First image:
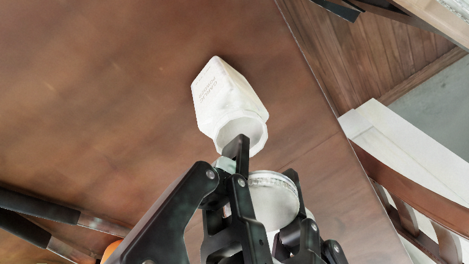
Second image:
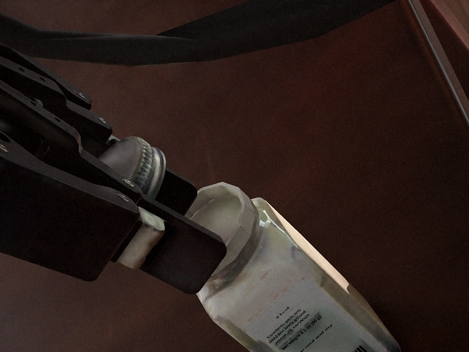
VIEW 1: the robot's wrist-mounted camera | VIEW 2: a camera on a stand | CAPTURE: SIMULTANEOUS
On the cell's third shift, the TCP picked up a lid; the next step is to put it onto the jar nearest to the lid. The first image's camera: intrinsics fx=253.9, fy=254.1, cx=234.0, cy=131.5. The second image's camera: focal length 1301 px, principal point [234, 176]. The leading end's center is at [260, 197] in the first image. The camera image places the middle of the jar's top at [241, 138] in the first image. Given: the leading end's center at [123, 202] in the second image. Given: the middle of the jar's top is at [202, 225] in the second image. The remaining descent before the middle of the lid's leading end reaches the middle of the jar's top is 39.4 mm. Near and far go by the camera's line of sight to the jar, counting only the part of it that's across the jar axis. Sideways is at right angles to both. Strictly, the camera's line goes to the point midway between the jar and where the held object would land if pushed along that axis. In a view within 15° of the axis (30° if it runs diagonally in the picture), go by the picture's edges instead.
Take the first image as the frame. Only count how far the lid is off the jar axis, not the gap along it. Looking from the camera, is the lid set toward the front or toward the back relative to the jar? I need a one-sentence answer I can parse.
It is set toward the back.

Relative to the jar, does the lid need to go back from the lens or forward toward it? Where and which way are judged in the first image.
Forward toward the lens, 15.8 mm.

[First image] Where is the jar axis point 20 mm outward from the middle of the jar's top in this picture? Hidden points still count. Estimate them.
[249, 157]

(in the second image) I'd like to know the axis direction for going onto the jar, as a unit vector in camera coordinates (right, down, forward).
[0.58, 0.56, 0.59]

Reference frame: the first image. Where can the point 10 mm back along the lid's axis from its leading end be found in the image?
[262, 210]

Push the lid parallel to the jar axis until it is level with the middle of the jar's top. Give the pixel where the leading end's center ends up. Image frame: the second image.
[192, 262]

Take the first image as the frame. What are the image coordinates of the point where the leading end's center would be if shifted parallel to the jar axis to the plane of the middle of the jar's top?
[244, 156]

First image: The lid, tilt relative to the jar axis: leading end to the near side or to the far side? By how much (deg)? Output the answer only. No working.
Far side, 6°

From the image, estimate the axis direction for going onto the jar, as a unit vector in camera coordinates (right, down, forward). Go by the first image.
[-0.21, -0.56, 0.80]

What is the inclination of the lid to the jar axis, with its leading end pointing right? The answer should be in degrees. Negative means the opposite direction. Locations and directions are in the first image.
11

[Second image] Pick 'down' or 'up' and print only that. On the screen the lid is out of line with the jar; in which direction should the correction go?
up
